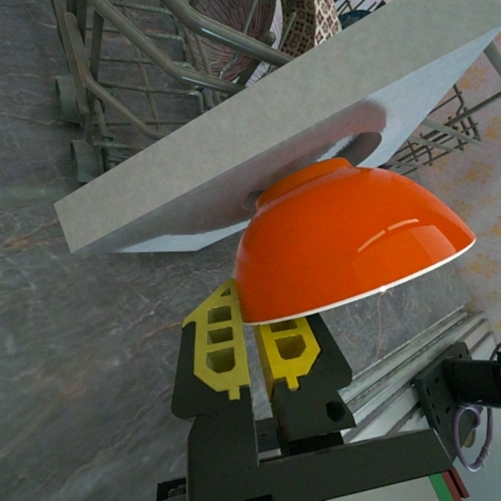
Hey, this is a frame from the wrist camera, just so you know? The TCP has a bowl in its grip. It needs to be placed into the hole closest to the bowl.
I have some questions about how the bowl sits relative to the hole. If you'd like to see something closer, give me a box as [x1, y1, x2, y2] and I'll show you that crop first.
[100, 40, 410, 350]
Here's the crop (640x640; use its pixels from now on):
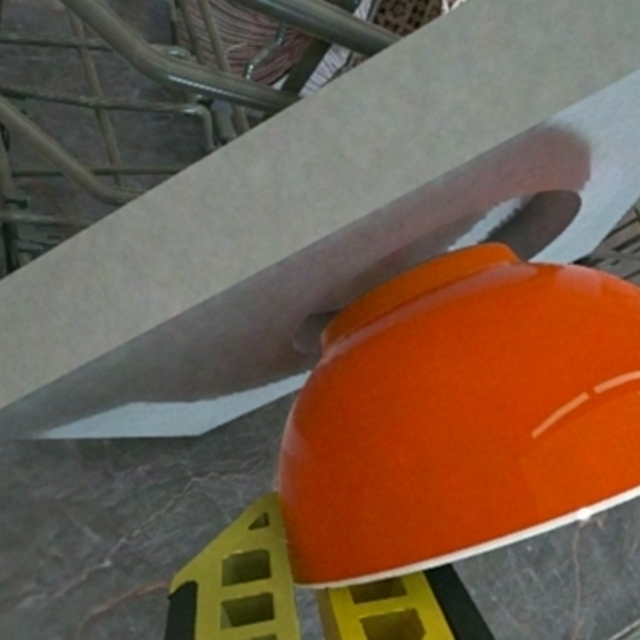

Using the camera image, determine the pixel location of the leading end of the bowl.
(411, 298)

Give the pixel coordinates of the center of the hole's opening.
(428, 287)

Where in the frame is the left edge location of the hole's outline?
(301, 352)

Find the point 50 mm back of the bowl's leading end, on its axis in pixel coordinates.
(485, 469)

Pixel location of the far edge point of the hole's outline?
(438, 314)

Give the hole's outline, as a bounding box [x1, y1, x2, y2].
[292, 189, 581, 353]

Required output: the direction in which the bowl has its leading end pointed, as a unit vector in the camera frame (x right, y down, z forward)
[-0.37, -0.92, 0.09]

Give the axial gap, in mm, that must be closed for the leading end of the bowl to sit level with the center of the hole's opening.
3 mm

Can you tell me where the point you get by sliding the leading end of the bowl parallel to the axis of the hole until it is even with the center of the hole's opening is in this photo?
(406, 288)

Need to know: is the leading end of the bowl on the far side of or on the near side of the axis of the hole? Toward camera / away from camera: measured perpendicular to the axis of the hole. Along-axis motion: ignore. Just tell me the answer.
near side

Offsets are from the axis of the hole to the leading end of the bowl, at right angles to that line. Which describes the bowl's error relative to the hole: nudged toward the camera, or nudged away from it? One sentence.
It's nudged toward the camera.

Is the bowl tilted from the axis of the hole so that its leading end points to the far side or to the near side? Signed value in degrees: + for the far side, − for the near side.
1

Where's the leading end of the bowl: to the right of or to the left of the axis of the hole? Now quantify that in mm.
left, 6 mm

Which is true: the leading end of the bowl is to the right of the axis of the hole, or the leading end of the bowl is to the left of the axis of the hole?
left
